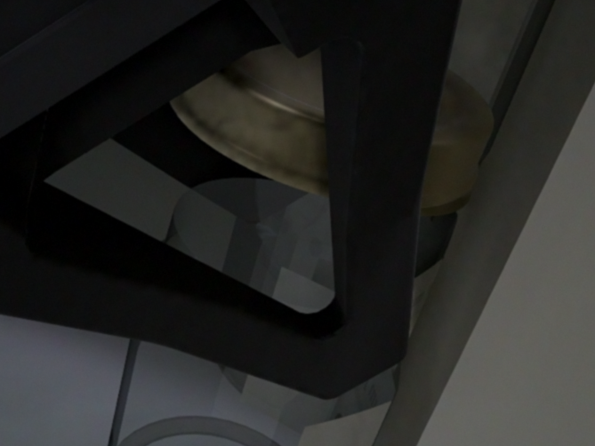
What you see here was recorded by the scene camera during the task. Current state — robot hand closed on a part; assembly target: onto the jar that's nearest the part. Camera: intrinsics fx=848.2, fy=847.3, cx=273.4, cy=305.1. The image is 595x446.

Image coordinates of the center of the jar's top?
x=294, y=237
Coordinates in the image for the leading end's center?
x=323, y=125
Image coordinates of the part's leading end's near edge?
x=301, y=192
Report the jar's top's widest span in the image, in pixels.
248 px
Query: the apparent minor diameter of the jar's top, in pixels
118 px
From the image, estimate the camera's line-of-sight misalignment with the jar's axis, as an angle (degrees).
62°
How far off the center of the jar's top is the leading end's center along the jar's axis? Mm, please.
21.2 mm
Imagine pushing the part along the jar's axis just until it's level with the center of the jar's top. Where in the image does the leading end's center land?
x=285, y=244
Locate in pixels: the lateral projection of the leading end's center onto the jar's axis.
x=332, y=120
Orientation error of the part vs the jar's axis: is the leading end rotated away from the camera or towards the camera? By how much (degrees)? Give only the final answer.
away, 1°
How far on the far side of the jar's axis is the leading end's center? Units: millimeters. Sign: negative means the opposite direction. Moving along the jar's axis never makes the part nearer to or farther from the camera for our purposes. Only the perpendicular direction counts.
-3.2
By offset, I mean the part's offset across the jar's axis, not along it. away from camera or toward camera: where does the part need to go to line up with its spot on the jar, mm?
away from camera, 3.2 mm
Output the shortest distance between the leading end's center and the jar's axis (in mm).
3.3 mm
